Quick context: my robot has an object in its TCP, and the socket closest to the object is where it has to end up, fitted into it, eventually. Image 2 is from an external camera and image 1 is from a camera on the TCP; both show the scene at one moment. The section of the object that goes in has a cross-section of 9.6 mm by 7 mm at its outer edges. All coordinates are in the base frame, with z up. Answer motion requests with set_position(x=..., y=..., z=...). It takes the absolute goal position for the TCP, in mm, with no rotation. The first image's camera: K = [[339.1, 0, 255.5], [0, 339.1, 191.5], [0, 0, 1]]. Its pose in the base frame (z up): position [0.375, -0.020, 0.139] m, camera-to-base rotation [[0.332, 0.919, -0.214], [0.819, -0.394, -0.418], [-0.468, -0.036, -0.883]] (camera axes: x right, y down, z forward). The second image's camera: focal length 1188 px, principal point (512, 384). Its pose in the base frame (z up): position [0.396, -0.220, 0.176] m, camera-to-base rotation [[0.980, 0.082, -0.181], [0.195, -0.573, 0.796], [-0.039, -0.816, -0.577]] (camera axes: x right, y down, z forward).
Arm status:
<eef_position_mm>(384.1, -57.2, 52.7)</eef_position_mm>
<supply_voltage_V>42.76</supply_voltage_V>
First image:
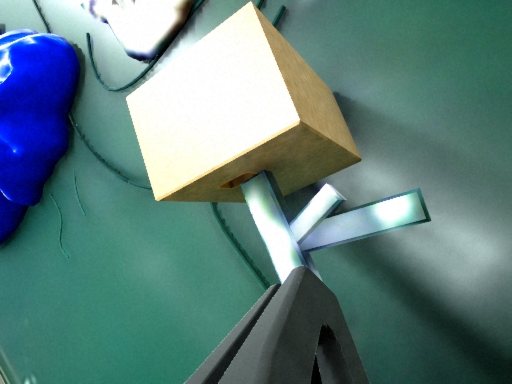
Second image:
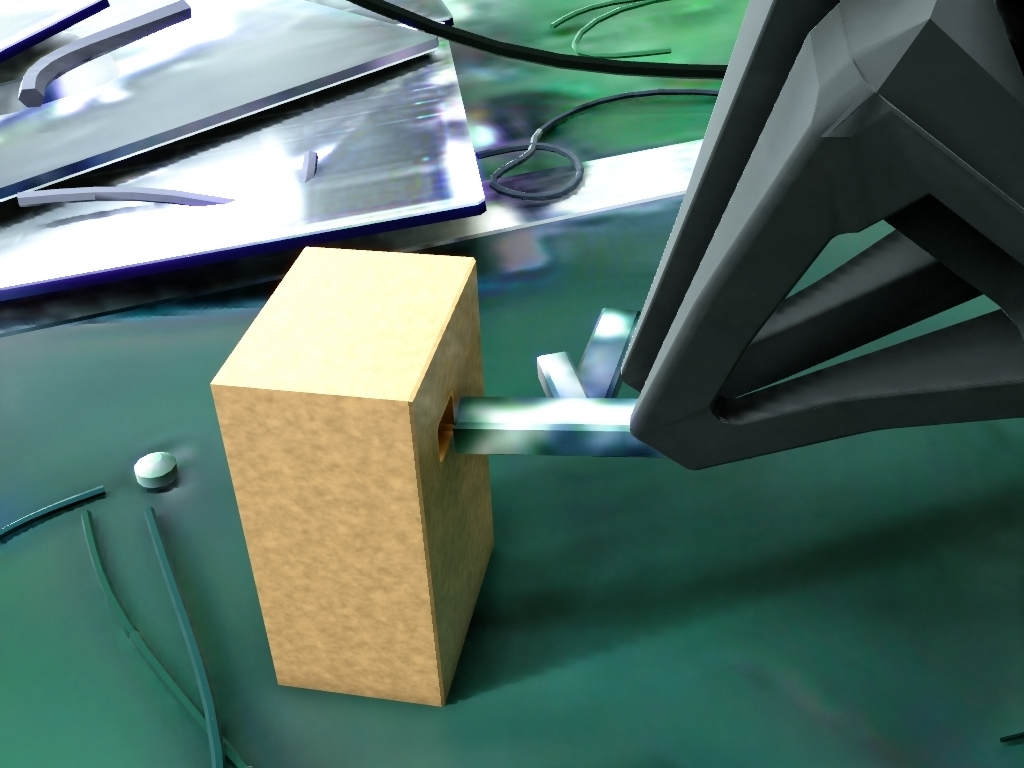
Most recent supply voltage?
42.76 V
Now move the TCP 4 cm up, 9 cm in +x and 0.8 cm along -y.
set_position(x=474.1, y=-65.2, z=92.7)
